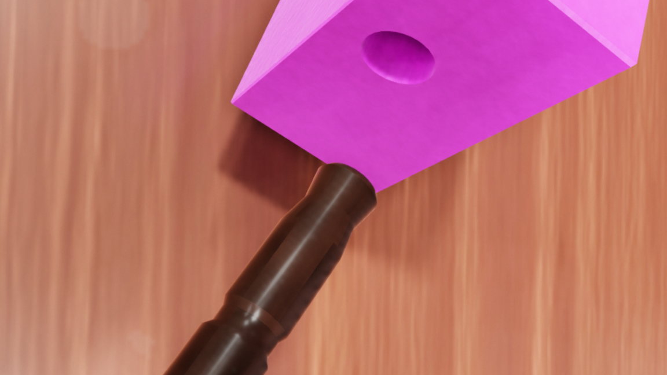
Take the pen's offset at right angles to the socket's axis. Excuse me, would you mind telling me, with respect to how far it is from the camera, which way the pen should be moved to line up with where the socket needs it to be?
Farther from the camera

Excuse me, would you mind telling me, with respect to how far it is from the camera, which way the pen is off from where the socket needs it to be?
Too near the camera

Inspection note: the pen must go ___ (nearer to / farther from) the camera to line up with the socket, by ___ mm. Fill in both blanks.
Farther from, 1.8 mm

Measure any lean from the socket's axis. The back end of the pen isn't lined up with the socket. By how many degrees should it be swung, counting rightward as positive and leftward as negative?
+13.1°

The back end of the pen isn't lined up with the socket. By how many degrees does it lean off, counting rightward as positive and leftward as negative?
-13.1°

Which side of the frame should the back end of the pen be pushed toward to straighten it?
Right
